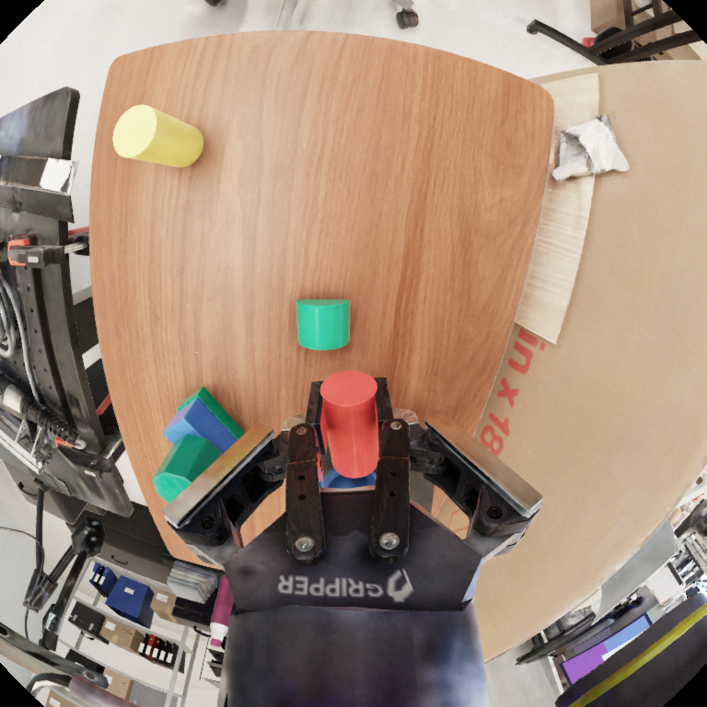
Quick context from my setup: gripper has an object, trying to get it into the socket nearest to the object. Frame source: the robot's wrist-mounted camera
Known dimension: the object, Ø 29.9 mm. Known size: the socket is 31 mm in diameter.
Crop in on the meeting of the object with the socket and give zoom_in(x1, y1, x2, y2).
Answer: zoom_in(210, 330, 420, 540)
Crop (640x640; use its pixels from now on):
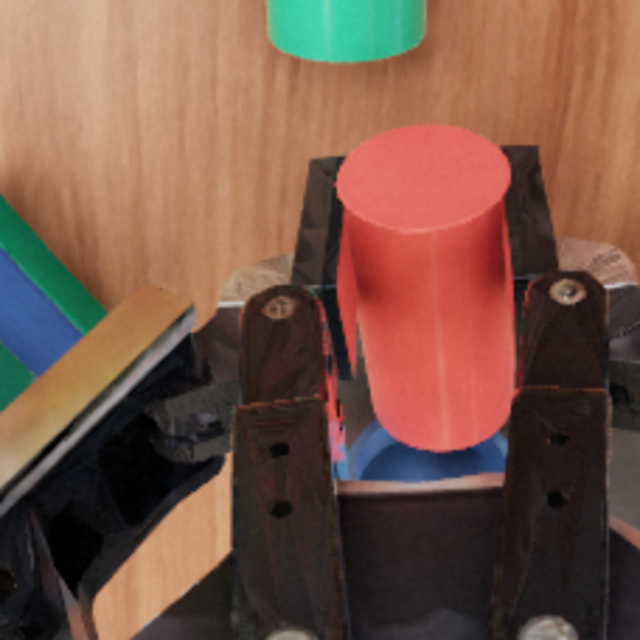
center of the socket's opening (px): [432, 475]
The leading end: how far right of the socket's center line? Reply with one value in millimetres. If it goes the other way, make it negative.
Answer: 1.0
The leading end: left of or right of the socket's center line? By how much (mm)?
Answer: right, 1.0 mm
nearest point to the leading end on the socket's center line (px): [432, 469]
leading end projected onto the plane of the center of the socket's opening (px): [443, 402]
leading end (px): [443, 396]
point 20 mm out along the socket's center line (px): [436, 426]
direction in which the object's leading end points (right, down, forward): [0.06, 0.84, 0.54]
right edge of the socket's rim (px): [508, 480]
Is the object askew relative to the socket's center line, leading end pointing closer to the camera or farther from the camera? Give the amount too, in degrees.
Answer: closer, 6°
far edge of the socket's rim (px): [437, 411]
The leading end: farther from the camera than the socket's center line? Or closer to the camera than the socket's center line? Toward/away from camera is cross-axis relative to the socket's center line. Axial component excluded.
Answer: farther
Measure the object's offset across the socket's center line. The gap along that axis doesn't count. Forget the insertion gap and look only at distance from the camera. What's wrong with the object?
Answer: Too far from the camera.
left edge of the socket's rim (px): [355, 468]
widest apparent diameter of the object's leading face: 142 px
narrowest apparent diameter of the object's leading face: 108 px
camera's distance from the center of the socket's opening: 20.4 cm
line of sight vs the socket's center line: 28°
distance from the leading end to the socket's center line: 18.1 mm
